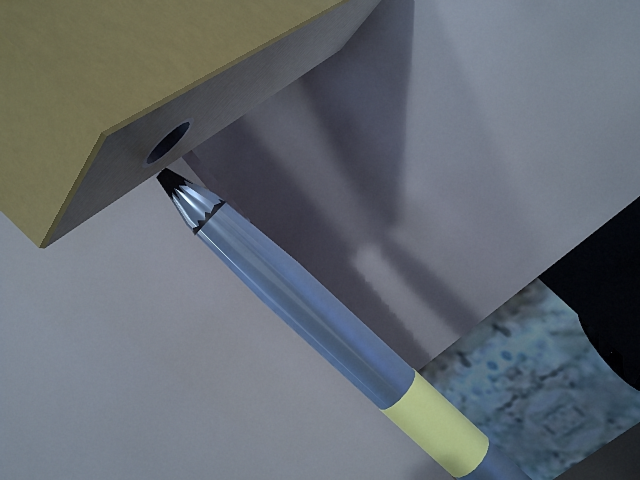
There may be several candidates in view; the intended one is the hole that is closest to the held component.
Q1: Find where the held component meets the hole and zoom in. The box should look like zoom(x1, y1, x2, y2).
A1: zoom(40, 60, 330, 350)
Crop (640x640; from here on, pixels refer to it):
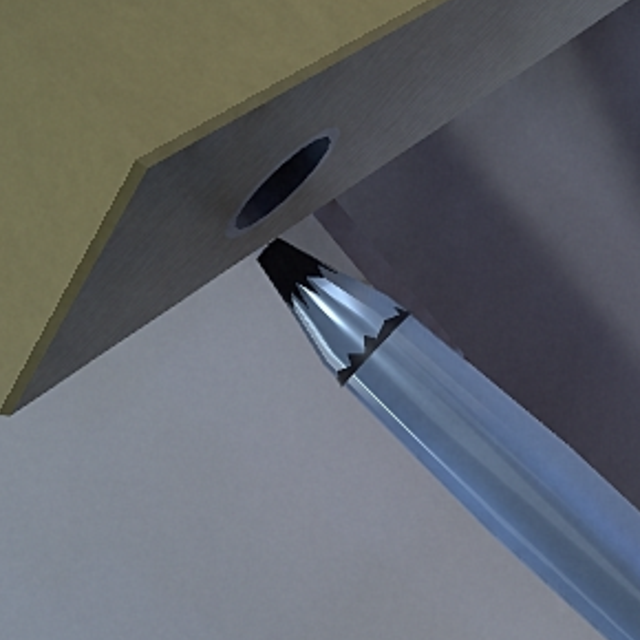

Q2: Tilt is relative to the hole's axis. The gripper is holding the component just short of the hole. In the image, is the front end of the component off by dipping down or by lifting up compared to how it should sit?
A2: down

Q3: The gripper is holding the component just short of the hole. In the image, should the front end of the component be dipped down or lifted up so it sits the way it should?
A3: up

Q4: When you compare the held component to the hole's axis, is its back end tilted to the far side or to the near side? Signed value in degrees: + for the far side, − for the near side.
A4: +3.9

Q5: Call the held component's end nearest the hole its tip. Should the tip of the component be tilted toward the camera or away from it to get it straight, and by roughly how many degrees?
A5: Away from the camera, 3.9°

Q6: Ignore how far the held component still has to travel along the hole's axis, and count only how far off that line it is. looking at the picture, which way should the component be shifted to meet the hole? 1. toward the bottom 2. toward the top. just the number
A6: 2

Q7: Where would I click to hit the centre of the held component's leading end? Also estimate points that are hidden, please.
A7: (267, 248)

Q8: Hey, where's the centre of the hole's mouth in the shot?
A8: (283, 183)

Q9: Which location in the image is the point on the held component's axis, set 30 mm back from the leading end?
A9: (578, 533)

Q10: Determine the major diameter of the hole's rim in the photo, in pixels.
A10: 130 px

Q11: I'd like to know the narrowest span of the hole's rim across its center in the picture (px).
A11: 28 px

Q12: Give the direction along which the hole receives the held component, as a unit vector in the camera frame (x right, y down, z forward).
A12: [-0.70, -0.71, -0.05]

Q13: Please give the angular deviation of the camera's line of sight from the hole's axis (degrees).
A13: 78.1°

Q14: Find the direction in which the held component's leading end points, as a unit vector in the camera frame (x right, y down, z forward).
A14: [-0.72, -0.68, -0.12]

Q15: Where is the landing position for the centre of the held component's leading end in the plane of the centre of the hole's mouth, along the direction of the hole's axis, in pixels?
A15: (237, 218)
